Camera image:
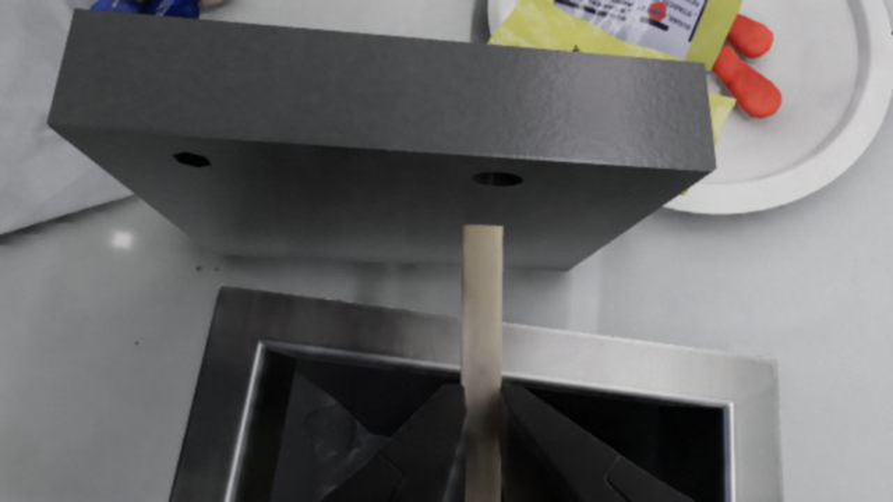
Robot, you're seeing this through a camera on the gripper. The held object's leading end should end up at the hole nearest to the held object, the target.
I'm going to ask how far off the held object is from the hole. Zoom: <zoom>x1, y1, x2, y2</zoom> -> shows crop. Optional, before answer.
<zoom>340, 120, 600, 380</zoom>
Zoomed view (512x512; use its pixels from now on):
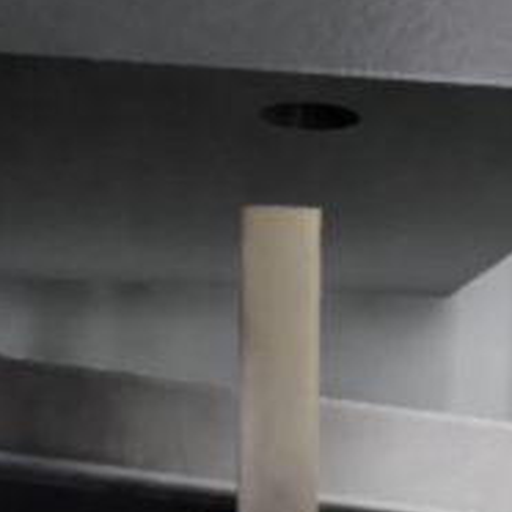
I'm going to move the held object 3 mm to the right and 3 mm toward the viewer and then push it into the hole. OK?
Not yet. Tilt the held object's tail end 14° toward the viewer, pivoting on its leading end. Then make that move, and push it straight in.
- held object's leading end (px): [280, 208]
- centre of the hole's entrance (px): [309, 116]
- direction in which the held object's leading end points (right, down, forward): [0.01, -1.00, 0.02]
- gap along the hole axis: 9 mm
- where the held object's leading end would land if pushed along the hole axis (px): [281, 126]
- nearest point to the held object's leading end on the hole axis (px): [309, 200]
